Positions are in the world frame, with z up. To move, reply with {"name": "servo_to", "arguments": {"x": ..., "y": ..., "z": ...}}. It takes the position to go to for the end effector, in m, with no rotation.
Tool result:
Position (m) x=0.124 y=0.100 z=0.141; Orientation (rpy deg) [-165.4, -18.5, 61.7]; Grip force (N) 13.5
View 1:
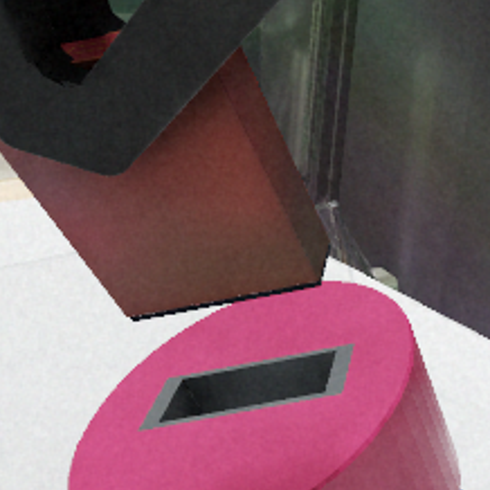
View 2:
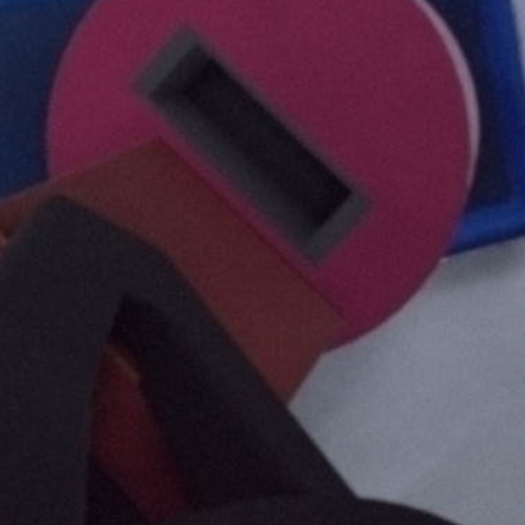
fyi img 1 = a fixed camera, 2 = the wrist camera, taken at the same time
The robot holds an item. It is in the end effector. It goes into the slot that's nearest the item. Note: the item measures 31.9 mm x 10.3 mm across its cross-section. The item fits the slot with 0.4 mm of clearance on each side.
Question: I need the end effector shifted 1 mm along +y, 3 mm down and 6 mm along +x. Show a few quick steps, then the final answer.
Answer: Now at x=0.124 y=0.100 z=0.141
Move by x=0.006 y=0.001 z=-0.003
x: 0.124 + 0.006 = 0.130
y: 0.100 + 0.001 = 0.101
z: 0.141 - 0.003 = 0.138
Final answer: {"name": "servo_to", "arguments": {"x": 0.130, "y": 0.101, "z": 0.138}}
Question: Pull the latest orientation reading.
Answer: [-165.4, -18.5, 61.7]
